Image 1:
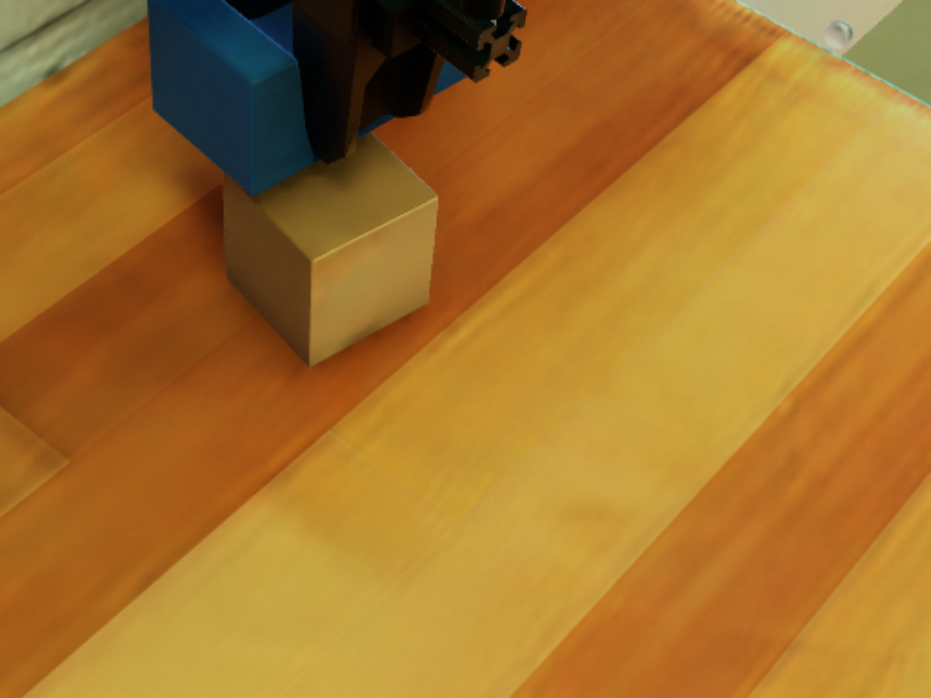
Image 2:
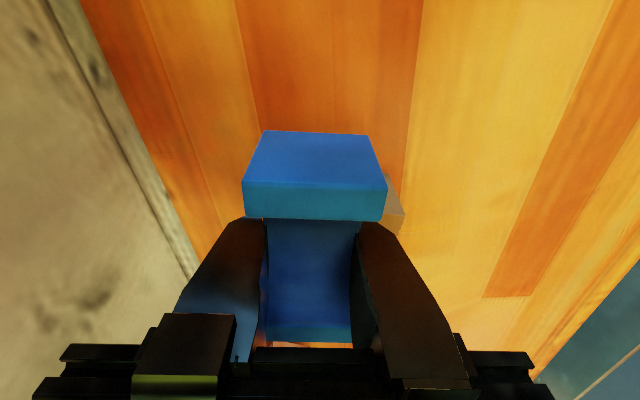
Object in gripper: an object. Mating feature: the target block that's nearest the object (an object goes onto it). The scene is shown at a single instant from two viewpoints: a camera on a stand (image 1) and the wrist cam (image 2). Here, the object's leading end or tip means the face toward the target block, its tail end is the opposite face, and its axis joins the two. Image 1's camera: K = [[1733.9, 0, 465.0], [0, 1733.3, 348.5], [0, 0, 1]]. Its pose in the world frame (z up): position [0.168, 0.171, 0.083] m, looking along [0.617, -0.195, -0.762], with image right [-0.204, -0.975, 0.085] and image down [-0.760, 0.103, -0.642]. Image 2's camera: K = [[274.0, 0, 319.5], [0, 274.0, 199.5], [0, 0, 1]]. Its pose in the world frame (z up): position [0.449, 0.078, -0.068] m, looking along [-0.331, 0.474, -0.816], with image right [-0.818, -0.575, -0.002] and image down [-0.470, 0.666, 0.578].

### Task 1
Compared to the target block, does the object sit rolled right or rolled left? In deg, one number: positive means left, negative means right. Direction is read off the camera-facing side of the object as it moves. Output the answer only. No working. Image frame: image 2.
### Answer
+5
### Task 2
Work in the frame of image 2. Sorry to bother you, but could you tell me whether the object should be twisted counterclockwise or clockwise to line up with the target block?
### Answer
Clockwise
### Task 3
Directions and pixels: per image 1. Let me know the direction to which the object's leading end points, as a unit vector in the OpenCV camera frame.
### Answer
[-0.10, 0.65, 0.76]
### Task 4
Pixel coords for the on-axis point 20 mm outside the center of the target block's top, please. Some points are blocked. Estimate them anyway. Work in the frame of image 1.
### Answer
(333, 100)
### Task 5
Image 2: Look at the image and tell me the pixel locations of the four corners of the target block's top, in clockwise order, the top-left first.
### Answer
(325, 205), (407, 215), (384, 270), (314, 264)
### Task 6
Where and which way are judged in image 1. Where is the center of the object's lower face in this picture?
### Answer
(323, 89)
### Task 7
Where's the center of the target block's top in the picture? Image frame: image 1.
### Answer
(330, 181)
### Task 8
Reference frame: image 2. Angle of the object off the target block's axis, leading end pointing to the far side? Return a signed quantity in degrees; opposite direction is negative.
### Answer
+1
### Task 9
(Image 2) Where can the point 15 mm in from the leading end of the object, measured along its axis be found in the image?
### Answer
(311, 246)
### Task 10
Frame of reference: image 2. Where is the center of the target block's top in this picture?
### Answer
(357, 241)
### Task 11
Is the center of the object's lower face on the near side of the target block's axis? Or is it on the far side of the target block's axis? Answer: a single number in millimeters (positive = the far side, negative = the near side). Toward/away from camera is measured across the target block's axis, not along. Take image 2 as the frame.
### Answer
-16.1
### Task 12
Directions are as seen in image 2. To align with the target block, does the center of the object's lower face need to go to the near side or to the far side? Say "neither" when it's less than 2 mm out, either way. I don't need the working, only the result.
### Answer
Far side
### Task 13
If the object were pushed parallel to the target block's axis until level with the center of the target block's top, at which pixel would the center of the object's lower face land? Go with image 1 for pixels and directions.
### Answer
(323, 99)
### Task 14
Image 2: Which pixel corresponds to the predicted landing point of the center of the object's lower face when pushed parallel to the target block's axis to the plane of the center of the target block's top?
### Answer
(312, 210)
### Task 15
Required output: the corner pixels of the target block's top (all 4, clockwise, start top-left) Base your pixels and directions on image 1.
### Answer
(218, 167), (348, 106), (442, 196), (310, 263)
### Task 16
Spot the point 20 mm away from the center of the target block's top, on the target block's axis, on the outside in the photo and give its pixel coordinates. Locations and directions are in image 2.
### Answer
(364, 285)
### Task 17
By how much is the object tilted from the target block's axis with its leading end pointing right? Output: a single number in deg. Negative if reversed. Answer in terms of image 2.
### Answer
-1
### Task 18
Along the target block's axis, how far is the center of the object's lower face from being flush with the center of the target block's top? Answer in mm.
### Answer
2.8 mm
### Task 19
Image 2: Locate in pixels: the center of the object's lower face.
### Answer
(312, 215)
